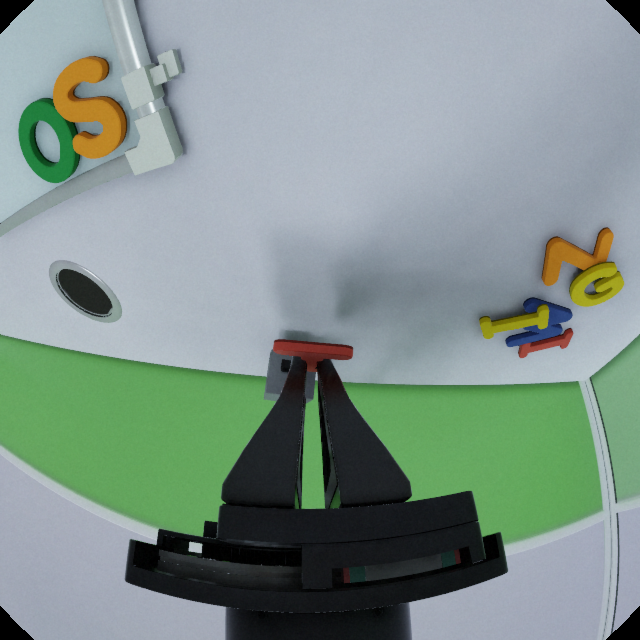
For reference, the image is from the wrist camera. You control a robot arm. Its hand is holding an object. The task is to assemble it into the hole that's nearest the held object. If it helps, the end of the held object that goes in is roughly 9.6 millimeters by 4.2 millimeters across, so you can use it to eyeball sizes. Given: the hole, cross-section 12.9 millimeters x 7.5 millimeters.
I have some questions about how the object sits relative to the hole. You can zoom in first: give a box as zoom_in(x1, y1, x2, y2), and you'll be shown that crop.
zoom_in(270, 310, 370, 410)
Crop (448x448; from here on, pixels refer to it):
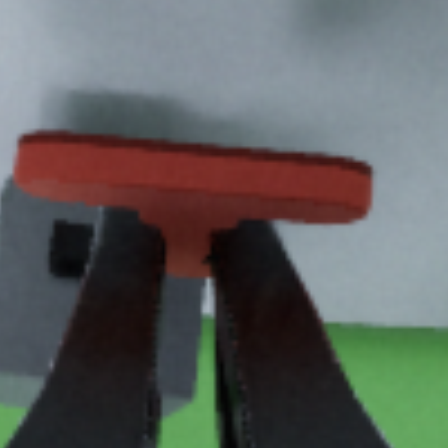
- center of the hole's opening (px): (99, 254)
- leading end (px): (185, 260)
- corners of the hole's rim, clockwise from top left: (53, 219), (150, 234), (144, 289), (46, 275)
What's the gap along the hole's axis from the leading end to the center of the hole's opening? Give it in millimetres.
Can't tell exactly from nearly end-on: probably 11 to 29 mm. A side view would settle it.
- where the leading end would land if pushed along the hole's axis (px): (157, 291)
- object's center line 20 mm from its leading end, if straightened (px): (223, 218)
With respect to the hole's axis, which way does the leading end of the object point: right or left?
right
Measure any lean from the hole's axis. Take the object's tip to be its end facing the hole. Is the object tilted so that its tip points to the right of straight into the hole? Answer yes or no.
yes
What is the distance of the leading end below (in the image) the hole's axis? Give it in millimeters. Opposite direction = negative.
4.5
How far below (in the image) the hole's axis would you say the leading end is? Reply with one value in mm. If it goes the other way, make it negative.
4.5
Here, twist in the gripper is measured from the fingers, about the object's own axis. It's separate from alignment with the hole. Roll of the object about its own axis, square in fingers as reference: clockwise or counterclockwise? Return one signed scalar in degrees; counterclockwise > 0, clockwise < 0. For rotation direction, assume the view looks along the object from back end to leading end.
-5.4
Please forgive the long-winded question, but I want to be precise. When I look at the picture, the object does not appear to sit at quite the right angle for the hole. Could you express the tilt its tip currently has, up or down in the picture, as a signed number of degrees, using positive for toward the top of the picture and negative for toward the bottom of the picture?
+2.4°
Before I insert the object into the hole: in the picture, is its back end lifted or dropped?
Dropped
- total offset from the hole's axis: 9.0 mm
